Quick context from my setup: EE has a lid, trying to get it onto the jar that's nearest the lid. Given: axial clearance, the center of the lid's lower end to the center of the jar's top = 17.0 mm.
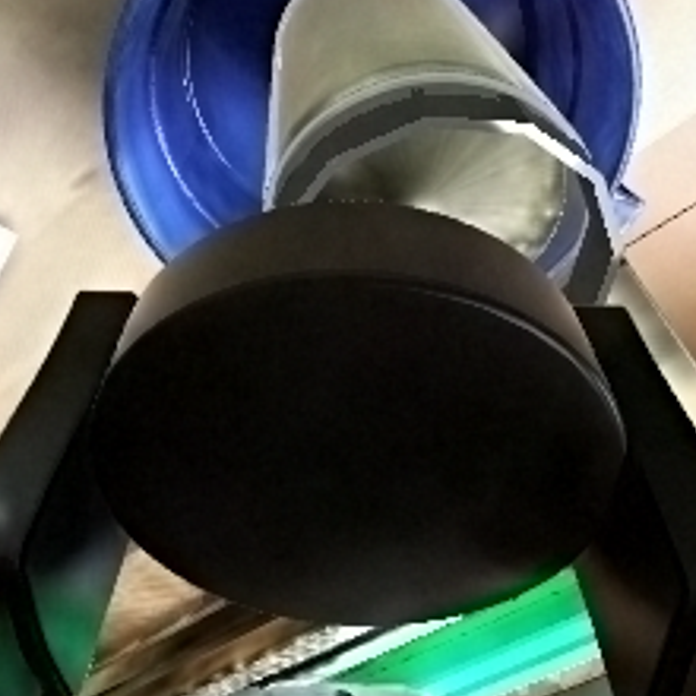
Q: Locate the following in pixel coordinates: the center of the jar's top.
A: (444, 280)
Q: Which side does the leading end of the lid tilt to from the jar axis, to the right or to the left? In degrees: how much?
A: 3° right
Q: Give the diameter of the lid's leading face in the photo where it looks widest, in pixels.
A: 468
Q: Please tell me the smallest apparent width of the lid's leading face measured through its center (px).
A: 338
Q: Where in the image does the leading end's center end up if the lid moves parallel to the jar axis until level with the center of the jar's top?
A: (346, 304)
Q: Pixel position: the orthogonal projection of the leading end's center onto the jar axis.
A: (470, 369)
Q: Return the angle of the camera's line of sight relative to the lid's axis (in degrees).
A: 44
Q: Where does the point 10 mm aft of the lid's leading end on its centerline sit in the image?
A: (354, 465)
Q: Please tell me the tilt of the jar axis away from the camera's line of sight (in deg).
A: 37
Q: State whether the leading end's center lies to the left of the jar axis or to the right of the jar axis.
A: Left
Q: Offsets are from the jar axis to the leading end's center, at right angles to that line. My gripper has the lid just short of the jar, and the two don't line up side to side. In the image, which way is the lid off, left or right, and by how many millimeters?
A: Left, 13 mm
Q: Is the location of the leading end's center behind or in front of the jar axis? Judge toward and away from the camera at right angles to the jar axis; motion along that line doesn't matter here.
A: Behind
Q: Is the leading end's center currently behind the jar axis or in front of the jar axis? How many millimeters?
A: 1 mm behind
